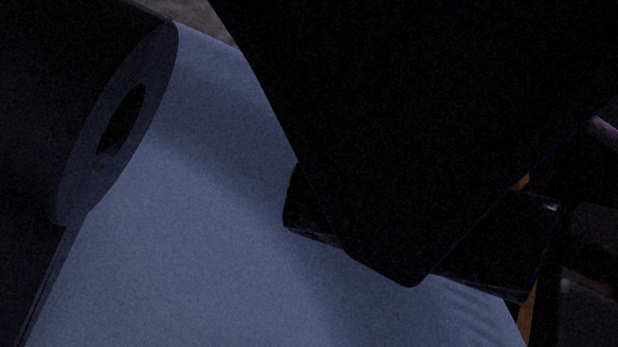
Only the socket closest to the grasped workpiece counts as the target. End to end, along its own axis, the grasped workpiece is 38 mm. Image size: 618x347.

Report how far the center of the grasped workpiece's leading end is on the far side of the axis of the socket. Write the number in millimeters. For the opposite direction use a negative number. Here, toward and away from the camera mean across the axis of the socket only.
2.8

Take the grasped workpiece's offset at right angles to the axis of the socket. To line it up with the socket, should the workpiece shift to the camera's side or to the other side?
the camera's side

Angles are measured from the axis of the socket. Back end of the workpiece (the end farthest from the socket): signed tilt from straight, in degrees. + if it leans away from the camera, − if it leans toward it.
-13°

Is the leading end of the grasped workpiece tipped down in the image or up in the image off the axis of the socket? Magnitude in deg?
down, 13°

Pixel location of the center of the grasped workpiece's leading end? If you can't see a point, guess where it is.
(297, 185)

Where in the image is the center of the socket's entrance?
(119, 128)

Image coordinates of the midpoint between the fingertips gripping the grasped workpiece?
(389, 240)

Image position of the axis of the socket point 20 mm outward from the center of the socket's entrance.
(218, 184)

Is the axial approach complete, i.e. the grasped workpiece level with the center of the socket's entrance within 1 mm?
no

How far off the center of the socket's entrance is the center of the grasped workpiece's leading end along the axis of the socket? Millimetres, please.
31.3 mm

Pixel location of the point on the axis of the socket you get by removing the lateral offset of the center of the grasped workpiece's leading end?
(277, 218)

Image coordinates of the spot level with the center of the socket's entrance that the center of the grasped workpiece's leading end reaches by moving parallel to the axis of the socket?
(140, 98)

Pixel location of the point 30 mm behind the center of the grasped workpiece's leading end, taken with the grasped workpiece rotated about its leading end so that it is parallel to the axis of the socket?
(462, 277)
